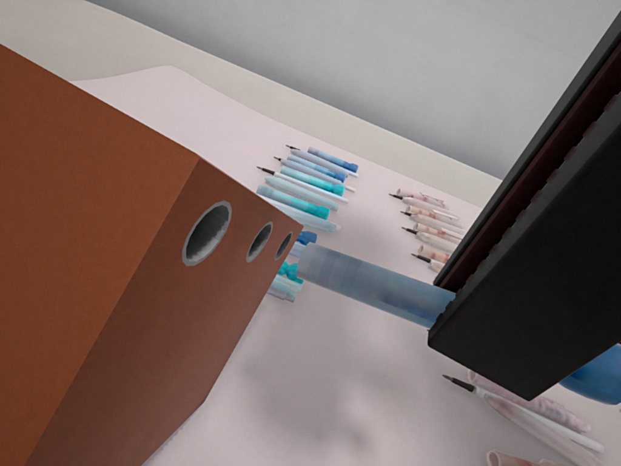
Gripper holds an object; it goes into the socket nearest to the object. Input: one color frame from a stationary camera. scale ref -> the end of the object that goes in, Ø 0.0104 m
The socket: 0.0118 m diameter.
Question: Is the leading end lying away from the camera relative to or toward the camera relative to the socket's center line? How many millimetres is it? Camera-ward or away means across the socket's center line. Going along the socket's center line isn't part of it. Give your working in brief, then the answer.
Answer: Leading end at x=304, y=259, socket at x=260, y=242
Gap along the axis ≈ 14.0 mm
Pushed straight in, it lands at x=262, y=235
Its miss has a component of 1.5 px toward the camera
Scale that way ≈ 0.92 px/mm
Offset = 1.5 / 0.92 = 1.6 mm
Answer: toward, 1.6 mm
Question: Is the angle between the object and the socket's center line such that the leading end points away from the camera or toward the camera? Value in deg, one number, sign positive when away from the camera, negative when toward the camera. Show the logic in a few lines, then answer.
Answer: If it were straight, the object would be seen about 83° from end-on
It's seen about 76° from end-on
Its tail end leans 83 - 76 = 7° toward the camera, so its leading end points away from the camera
Answer: 7
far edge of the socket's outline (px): x=264, y=244
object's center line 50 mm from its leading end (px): x=495, y=330
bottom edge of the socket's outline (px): x=249, y=259
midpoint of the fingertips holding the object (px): x=482, y=322
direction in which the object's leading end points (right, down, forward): [-0.91, -0.31, 0.26]
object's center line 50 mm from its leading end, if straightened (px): x=471, y=357
